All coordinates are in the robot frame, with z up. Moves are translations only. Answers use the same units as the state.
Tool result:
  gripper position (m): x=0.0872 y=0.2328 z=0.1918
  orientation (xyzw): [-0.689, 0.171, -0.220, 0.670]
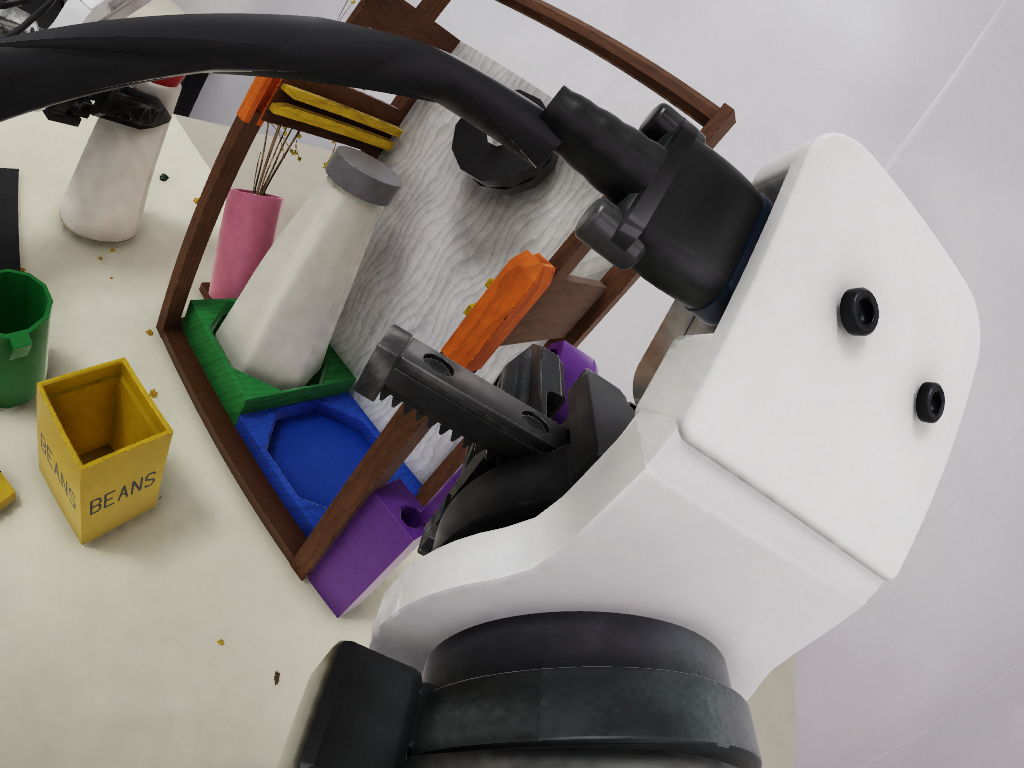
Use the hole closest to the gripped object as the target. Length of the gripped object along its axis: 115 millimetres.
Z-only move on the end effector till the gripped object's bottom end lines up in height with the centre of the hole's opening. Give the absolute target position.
x=0.0872 y=0.2328 z=0.1890
